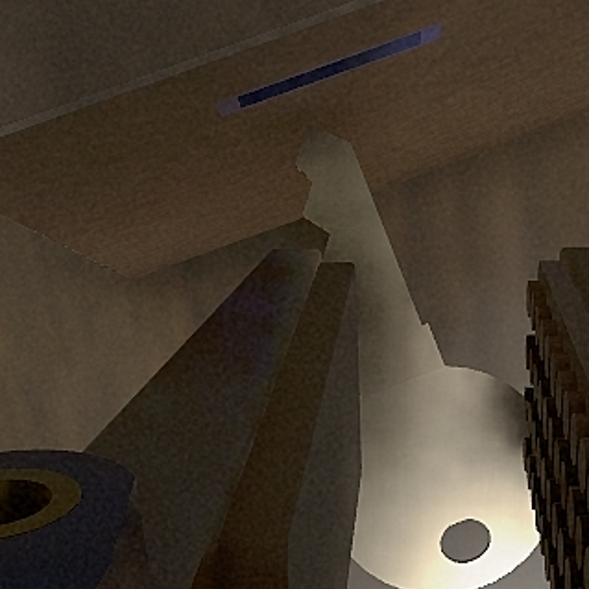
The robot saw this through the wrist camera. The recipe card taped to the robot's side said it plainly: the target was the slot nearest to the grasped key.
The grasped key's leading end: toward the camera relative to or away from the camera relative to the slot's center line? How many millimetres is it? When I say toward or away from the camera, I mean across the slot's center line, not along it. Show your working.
Leading end at (311, 125), slot at (329, 70)
Gap along the axis ≈ 1.3 mm
Pushed straight in, it lands at (306, 112)
Its miss has a component of 31.6 px away from the camera
Scale that way ≈ 3.29 px/mm
Offset = 31.6 / 3.29 = 9.6 mm
Final answer: away, 9.6 mm
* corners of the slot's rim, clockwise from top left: (235, 97), (420, 31), (420, 44), (241, 108)
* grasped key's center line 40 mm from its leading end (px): (459, 530)
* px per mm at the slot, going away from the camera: 3.6
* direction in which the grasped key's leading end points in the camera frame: [-0.34, -0.94, -0.02]
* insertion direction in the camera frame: [-0.35, -0.94, -0.01]
